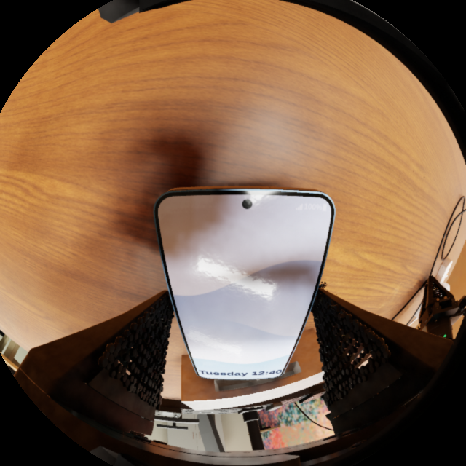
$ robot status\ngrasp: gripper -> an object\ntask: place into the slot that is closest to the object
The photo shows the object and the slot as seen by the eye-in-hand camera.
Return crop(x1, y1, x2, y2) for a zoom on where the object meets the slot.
crop(60, 160, 340, 440)
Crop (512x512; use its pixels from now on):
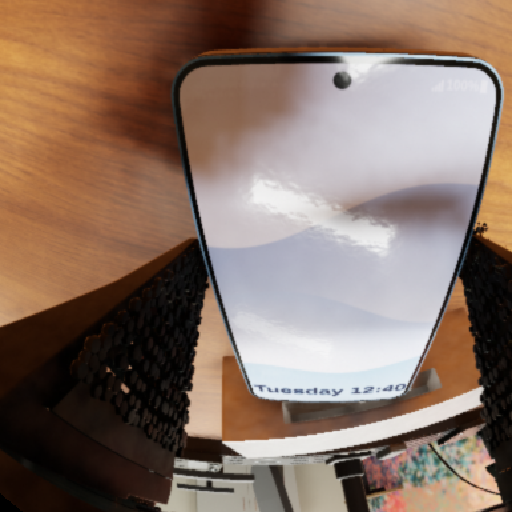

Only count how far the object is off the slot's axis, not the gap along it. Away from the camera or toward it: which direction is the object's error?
Away from the camera.

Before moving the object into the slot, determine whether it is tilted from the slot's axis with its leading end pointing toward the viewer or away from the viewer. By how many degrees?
2 deg toward

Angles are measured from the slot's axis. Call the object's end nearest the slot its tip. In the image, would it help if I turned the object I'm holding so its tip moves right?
Yes

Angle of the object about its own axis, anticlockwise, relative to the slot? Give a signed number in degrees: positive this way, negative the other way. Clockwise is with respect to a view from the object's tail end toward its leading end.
-9

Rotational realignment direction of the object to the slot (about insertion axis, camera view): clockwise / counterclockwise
counterclockwise

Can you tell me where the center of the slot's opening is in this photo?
(363, 399)

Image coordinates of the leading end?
(328, 395)

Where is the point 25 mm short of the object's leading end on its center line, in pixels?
(330, 375)

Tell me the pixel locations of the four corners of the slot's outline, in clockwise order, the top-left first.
(281, 401), (434, 367), (442, 387), (284, 423)

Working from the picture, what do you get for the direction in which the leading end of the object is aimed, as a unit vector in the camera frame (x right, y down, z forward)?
[0.00, 0.93, 0.37]

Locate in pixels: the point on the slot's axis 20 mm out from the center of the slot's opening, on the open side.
(363, 385)

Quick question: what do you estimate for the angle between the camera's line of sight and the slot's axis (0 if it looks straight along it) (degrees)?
19

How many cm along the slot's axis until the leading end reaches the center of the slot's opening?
0.44 cm

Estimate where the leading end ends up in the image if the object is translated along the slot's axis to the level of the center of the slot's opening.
(329, 398)
